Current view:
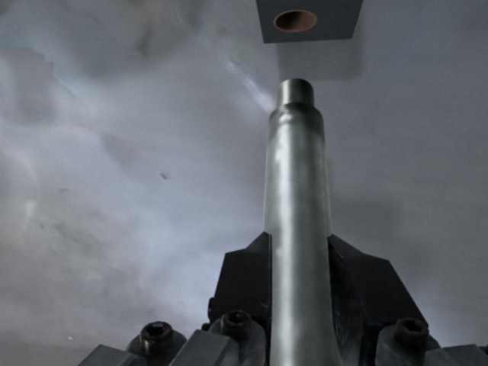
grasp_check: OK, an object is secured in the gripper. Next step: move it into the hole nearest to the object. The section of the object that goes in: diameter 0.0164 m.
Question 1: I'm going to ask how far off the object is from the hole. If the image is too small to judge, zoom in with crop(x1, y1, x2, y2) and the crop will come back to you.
crop(190, 0, 450, 260)
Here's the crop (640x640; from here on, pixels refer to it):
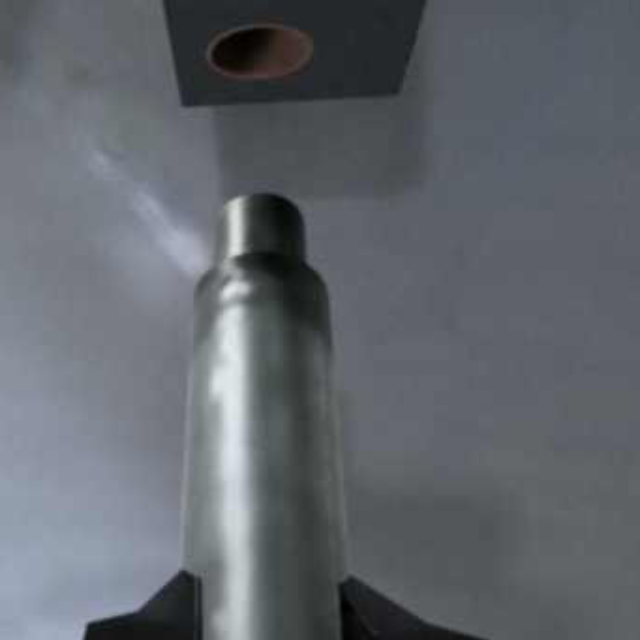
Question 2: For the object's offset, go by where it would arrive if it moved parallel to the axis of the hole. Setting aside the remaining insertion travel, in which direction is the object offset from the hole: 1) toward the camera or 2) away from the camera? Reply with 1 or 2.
2
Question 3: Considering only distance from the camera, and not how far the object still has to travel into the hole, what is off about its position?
It is too far from the camera
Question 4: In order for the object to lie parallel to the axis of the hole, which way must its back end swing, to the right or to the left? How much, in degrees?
0 degrees
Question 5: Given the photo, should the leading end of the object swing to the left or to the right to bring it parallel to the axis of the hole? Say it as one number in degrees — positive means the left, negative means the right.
0
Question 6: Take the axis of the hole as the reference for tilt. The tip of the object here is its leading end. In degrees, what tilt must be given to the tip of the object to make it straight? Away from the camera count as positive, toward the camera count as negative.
-31°
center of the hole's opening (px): [258, 53]
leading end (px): [259, 230]
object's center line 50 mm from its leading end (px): [262, 449]
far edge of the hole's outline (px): [258, 76]
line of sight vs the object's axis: 40 degrees
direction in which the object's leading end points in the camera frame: [0.07, -0.80, 0.60]
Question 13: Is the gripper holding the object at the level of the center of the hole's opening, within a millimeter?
no
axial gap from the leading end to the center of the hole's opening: 33 mm
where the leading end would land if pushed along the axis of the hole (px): [258, 57]
